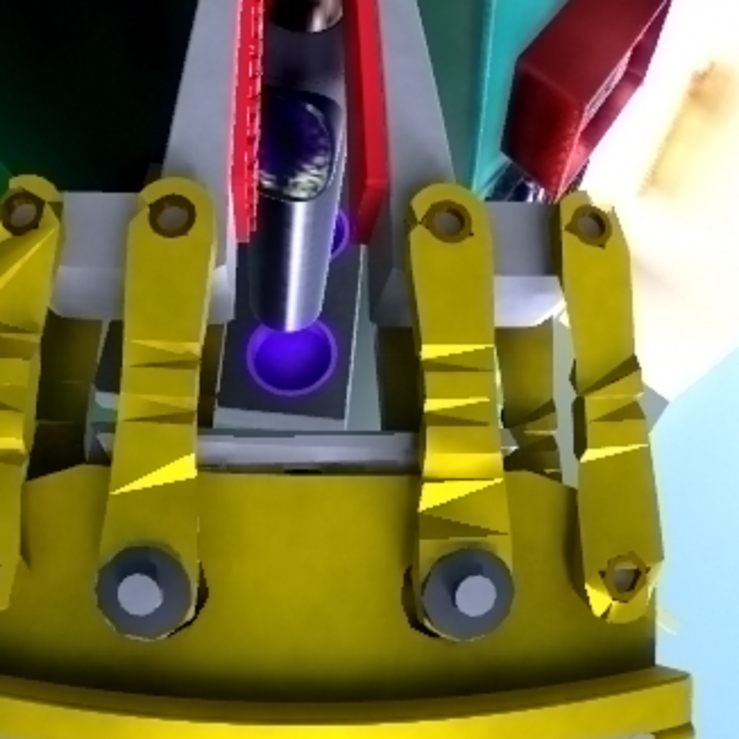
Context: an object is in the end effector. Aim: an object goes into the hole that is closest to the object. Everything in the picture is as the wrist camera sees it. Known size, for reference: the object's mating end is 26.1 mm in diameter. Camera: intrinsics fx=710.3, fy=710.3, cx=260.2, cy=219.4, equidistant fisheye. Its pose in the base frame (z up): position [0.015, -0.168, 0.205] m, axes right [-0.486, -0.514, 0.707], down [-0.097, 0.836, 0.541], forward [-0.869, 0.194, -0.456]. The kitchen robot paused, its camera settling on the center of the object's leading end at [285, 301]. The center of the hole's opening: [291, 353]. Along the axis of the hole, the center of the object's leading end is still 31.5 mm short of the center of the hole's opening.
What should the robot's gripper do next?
Tilt the object's tail end 6° left, pivoting on its leading end. Move the object 7 mm closer to the camera. Then guide it straight in.
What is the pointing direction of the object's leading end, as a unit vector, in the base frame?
[-0.78, 0.62, -0.09]
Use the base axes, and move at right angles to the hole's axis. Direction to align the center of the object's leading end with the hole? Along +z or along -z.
+z
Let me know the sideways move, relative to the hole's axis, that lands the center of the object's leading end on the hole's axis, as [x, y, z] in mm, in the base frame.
[3.1, 4.5, 4.7]
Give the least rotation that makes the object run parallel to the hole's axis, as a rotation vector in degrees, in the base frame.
[3, 4, 4]
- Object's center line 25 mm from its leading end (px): [288, 267]
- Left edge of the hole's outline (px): [251, 360]
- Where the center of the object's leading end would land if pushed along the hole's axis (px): [292, 336]
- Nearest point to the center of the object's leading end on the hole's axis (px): [285, 318]
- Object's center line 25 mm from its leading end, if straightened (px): [279, 266]
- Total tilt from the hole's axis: 6°
